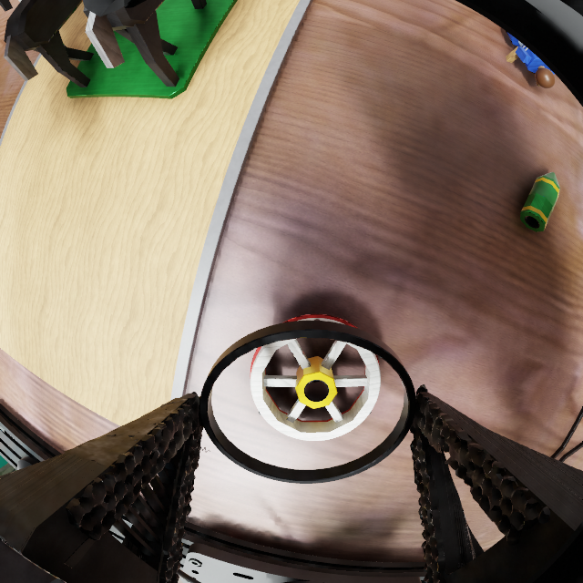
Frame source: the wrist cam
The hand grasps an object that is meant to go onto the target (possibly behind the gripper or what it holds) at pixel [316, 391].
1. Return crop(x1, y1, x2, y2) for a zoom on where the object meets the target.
crop(160, 300, 430, 570)
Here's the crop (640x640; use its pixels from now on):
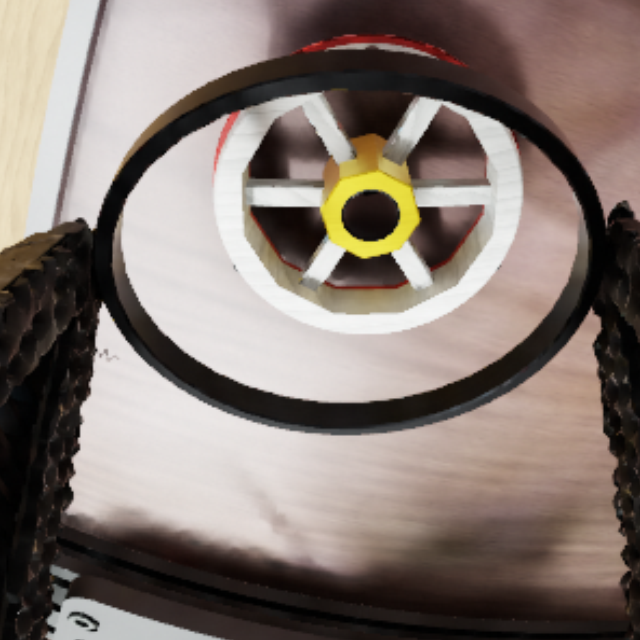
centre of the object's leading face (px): (350, 270)
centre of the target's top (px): (371, 216)
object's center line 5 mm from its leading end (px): (351, 294)
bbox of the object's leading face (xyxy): [104, 49, 594, 408]
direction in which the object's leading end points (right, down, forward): [0.03, -0.34, 0.94]
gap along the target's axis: 39.8 mm
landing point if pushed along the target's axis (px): (348, 173)
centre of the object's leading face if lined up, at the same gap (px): (380, 324)
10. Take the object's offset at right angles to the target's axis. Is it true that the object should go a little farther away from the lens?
Yes
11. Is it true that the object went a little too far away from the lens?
No
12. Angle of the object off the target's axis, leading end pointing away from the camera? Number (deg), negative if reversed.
-15
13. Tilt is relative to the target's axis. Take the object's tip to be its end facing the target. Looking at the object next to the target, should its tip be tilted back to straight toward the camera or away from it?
Its tip should be tilted back away from the camera.
